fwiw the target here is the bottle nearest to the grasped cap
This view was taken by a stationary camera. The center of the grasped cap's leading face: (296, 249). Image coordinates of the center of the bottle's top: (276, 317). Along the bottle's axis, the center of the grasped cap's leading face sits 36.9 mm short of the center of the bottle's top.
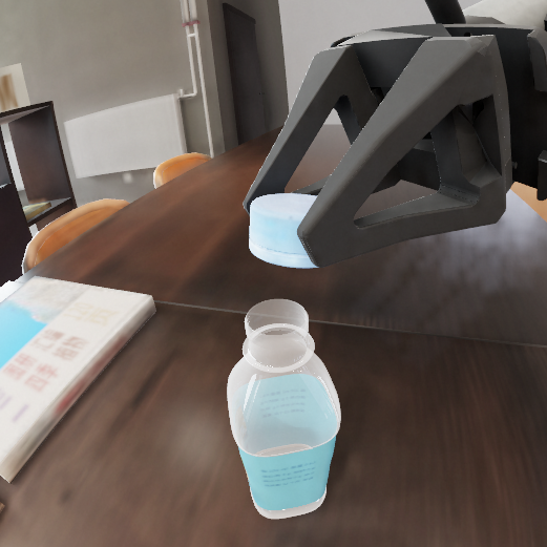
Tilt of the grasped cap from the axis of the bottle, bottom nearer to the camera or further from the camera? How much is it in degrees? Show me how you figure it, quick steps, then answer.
If it were straight, the grasped cap would be seen about 64° from end-on
It's seen about 69° from end-on
Its rear end leans 69 - 64 = 5° further from the camera, so its bottom points nearer to the camera
Answer: 5° nearer
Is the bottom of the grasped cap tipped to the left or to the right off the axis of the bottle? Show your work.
Bottom at (296, 249)
10 mm back along its center line: (298, 220)
If it were straight, that would be at (294, 220)
The difference has a component of 3.7 px to the right
At about 3.16 px/mm, that's 3.7 / 3.16 = 1.2 mm
Its rear end leans asin(1.2 / 10) = 7° that way, so its bottom points to the left
Answer: left
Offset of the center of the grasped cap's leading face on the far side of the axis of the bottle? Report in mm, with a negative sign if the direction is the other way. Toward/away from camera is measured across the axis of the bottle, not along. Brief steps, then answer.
Bottom at (296, 249), bottle at (276, 317)
Gap along the axis ≈ 36.9 mm
Pushed straight on, it lands at (298, 336)
Its miss has a component of 20.3 px nearer to the camera
Scale that way ≈ 1.54 px/mm
Offset = 20.3 / 1.54 = 13.2 mm
Answer: -13.2
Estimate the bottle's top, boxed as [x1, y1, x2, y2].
[244, 299, 308, 337]
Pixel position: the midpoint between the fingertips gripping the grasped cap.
(276, 234)
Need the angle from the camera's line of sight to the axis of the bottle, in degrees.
53
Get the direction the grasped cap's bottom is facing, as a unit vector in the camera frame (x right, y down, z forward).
[-0.02, 0.87, 0.50]
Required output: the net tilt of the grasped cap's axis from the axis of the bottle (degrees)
8
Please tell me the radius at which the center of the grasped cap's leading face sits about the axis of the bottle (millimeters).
15.7
